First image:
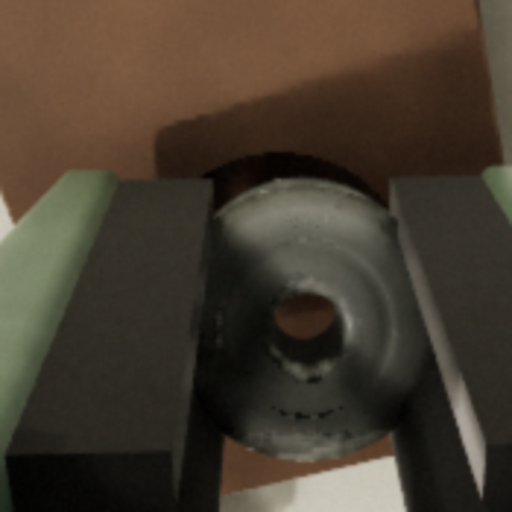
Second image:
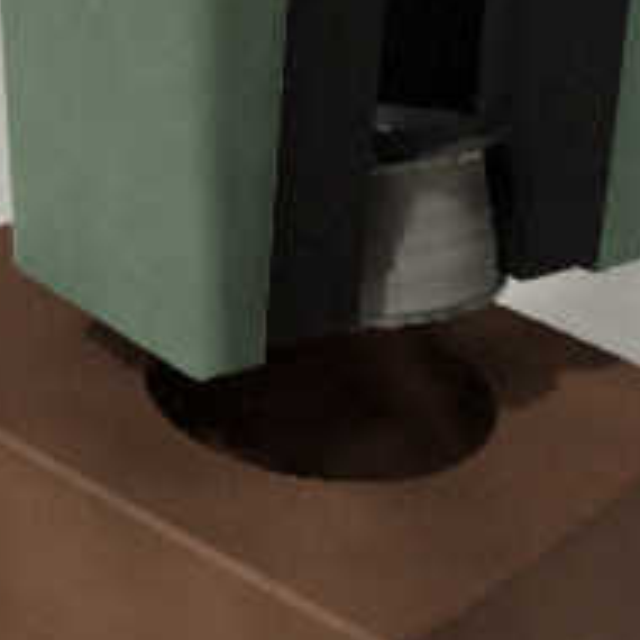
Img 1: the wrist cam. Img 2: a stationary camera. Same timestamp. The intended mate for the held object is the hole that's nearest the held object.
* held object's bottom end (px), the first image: (303, 305)
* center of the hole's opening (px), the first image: (280, 284)
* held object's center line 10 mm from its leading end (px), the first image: (306, 326)
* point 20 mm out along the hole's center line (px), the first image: (286, 388)
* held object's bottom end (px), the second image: (347, 297)
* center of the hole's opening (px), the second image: (321, 387)
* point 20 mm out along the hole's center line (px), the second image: (362, 120)
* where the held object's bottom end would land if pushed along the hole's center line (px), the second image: (335, 377)
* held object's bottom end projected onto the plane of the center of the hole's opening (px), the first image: (300, 276)

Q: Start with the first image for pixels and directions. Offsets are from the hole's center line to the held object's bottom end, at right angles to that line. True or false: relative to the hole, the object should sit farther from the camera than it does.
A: True

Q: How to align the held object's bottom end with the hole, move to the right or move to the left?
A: left

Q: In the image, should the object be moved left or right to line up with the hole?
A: Left

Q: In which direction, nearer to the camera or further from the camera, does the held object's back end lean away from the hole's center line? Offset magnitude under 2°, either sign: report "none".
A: nearer

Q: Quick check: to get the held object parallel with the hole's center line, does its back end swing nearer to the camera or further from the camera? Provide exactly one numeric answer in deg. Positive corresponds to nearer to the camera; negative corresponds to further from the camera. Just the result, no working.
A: -16

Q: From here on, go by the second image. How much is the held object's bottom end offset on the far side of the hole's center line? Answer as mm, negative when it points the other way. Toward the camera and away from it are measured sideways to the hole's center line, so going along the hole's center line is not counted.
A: 2

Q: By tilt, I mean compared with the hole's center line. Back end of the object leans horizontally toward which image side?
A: Left

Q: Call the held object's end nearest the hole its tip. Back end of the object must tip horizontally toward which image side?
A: Right
